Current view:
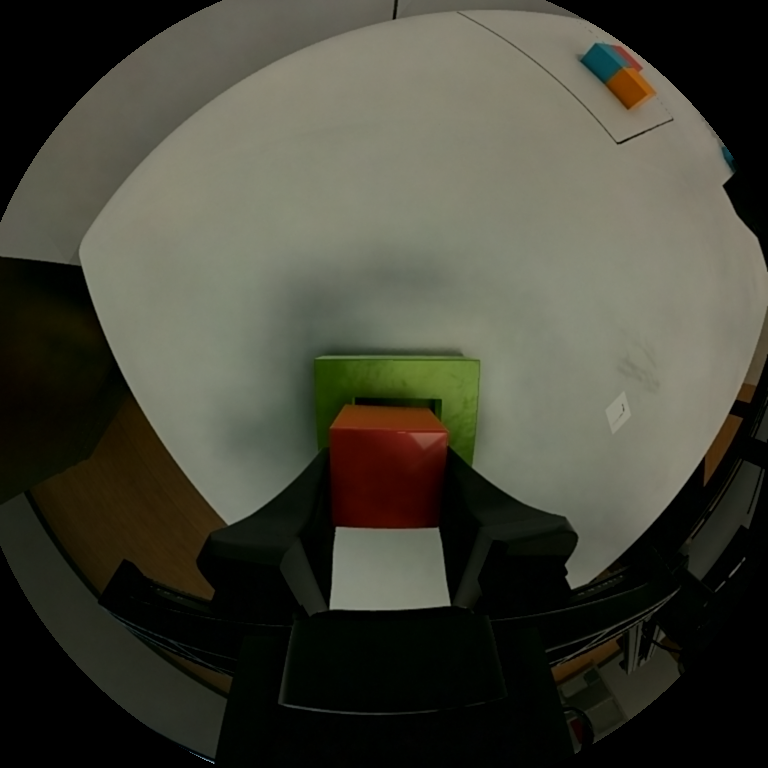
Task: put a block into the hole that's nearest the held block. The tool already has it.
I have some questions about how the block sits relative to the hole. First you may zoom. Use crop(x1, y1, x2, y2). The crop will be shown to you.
crop(280, 340, 500, 560)
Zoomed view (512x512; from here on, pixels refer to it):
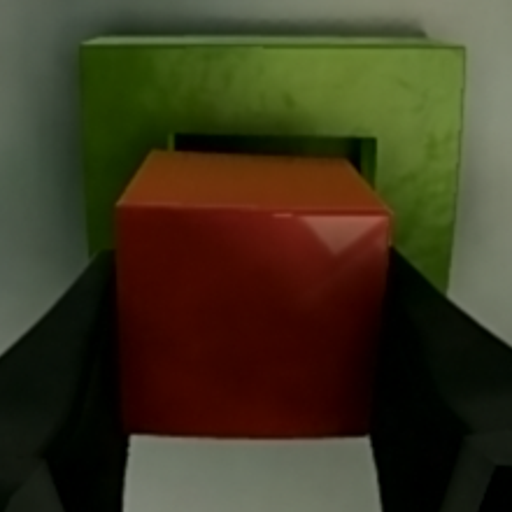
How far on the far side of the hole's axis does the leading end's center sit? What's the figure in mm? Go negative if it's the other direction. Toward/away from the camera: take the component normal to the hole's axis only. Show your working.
Leading end at (246, 248), hole at (271, 234)
Gap along the axis ≈ 8.8 mm
Pushed straight in, it lands at (245, 233)
Its miss has a component of 3.9 px closer to the camera
Scale that way ≈ 4.24 px/mm
Offset = 3.9 / 4.24 = 0.9 mm
So: -0.9
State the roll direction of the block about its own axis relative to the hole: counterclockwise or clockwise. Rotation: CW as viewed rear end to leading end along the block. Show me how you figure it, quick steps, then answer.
Across its leading end, its midline runs from (149, 245) to (342, 250)
Matched to the hole, that would run from (149, 247) to (342, 247)
So it's rolled about 2° clockwise
So: clockwise
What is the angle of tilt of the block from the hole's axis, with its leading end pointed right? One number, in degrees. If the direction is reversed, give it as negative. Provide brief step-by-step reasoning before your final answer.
Leading end at (246, 248)
30 mm back along its center line: (249, 307)
If it were straight, that would be at (251, 314)
The difference has a component of 0.9 px left
At about 6.08 px/mm, that's 0.9 / 6.08 = 0.1 mm
Its rear end leans asin(0.1 / 30) = 0° that way
So: 0
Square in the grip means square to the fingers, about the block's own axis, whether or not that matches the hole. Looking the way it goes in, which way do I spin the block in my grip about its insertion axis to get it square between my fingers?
Counterclockwise
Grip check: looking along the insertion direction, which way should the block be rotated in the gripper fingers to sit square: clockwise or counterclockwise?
Counterclockwise
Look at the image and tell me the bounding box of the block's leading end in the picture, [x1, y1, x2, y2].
[149, 149, 348, 336]
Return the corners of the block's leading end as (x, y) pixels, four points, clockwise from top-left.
(149, 149), (348, 155), (335, 336), (150, 331)
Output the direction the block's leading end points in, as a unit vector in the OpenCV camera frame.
[-0.01, -0.11, 0.99]
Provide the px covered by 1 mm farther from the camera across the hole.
4.2
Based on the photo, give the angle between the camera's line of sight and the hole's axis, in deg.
21 deg
